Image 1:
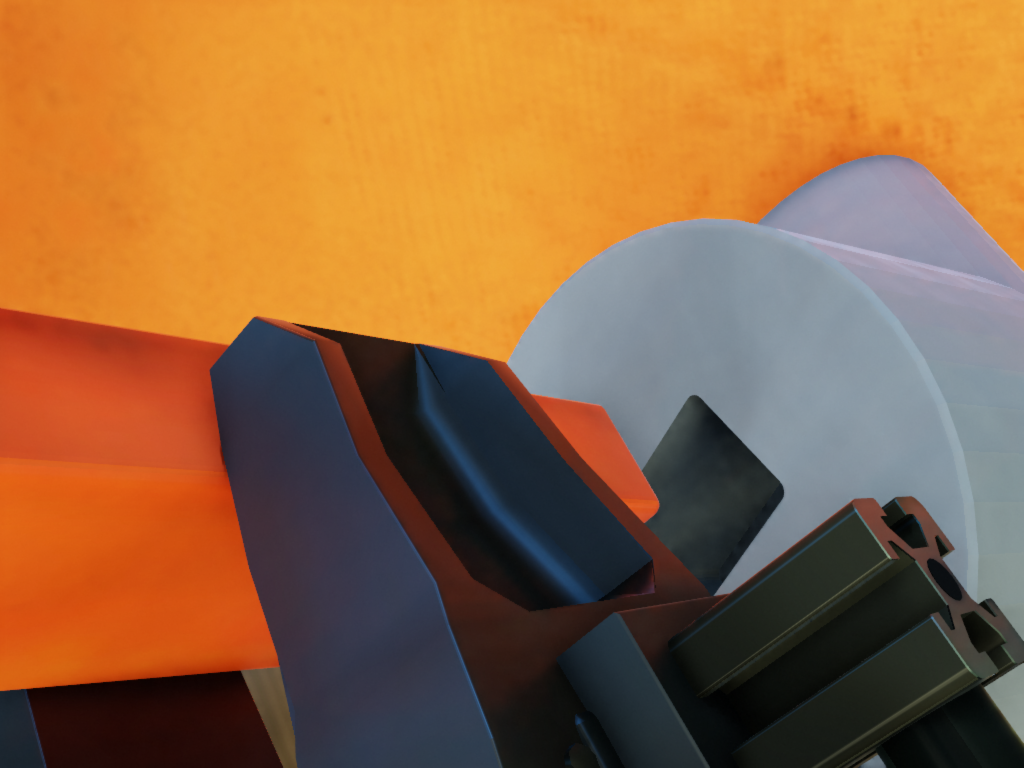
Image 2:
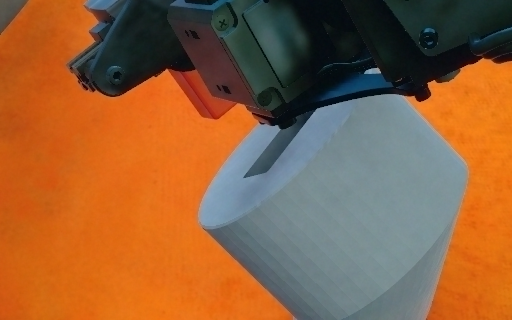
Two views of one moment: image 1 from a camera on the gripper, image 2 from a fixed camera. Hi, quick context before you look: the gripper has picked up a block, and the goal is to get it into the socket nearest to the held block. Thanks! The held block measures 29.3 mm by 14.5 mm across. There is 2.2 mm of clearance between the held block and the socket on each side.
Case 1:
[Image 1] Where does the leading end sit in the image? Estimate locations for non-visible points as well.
[548, 529]
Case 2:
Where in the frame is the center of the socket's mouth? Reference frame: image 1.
[669, 541]
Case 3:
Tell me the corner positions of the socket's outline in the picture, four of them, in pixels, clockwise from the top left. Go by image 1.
[693, 390], [788, 490], [646, 689], [569, 584]
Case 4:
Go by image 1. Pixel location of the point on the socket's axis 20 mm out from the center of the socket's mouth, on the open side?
[554, 545]
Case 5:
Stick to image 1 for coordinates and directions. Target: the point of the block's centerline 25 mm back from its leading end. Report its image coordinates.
[392, 525]
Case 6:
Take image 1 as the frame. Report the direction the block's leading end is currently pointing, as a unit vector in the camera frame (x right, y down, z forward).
[0.64, 0.11, 0.76]
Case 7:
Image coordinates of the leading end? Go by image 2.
[241, 94]
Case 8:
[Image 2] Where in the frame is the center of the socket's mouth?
[281, 140]
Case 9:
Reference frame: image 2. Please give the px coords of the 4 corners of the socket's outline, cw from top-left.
[295, 110], [322, 101], [267, 172], [241, 178]
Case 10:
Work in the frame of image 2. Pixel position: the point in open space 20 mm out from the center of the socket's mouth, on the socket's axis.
[242, 100]
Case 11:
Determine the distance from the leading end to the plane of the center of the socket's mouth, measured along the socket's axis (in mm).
21.4
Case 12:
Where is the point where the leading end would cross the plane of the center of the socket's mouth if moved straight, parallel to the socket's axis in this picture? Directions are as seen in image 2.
[283, 137]
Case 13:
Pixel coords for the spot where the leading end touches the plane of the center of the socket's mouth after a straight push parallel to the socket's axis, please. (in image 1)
[673, 526]
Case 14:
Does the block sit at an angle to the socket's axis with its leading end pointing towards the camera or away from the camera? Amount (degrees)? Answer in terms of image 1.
9° away
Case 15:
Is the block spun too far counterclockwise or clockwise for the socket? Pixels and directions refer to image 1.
Clockwise
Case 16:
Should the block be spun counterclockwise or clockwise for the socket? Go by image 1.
Counterclockwise
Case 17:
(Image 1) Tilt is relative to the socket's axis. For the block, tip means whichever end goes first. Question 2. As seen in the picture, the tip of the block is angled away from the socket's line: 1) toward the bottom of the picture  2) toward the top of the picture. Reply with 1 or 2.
1
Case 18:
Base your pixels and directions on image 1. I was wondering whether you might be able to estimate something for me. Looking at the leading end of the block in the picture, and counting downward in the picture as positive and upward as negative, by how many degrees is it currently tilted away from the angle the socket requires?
+2°
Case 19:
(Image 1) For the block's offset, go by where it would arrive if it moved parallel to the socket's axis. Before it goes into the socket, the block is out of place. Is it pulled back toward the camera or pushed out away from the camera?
Pulled back
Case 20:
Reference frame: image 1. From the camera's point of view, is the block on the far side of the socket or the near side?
The near side
